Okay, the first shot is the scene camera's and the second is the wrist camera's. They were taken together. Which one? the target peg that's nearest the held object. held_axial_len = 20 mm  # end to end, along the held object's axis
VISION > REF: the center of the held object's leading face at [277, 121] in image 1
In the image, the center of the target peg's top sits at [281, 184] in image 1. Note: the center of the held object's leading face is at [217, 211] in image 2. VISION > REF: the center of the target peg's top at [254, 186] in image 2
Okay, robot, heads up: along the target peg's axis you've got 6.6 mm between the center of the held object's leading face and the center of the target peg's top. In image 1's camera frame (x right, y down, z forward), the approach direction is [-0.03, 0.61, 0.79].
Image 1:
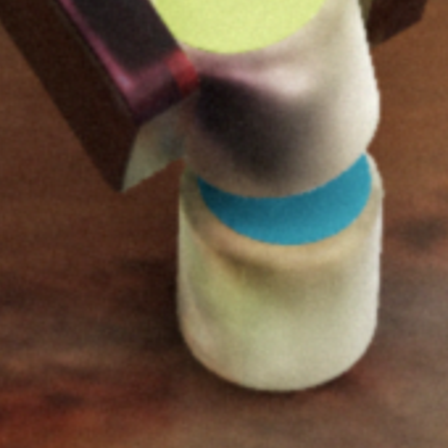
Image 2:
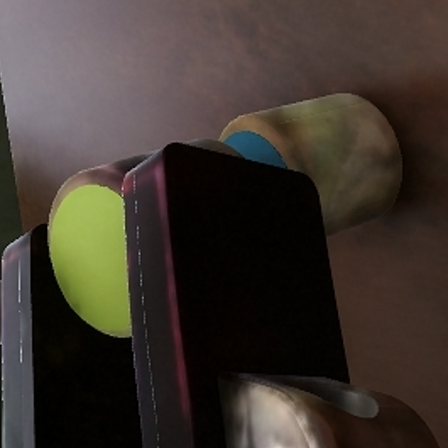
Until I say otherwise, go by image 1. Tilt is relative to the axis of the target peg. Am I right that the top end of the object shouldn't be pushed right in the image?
No

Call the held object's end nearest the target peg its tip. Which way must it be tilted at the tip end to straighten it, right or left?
left

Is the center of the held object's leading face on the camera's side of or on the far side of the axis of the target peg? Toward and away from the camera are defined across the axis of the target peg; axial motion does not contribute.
Far side

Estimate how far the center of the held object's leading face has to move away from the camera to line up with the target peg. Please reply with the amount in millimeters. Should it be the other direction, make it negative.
-1.6

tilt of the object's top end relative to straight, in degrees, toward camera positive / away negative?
+2°

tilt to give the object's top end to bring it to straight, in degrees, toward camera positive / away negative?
-2°
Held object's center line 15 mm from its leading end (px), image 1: [252, 13]
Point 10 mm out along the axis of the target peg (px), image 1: [283, 110]
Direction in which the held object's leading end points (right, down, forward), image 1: [0.14, 0.58, 0.80]
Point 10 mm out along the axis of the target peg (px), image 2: [192, 204]
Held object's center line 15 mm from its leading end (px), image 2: [128, 244]
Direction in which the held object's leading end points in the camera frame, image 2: [0.62, -0.13, 0.77]
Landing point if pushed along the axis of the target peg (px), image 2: [256, 199]
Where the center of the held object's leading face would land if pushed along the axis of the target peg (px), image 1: [276, 170]
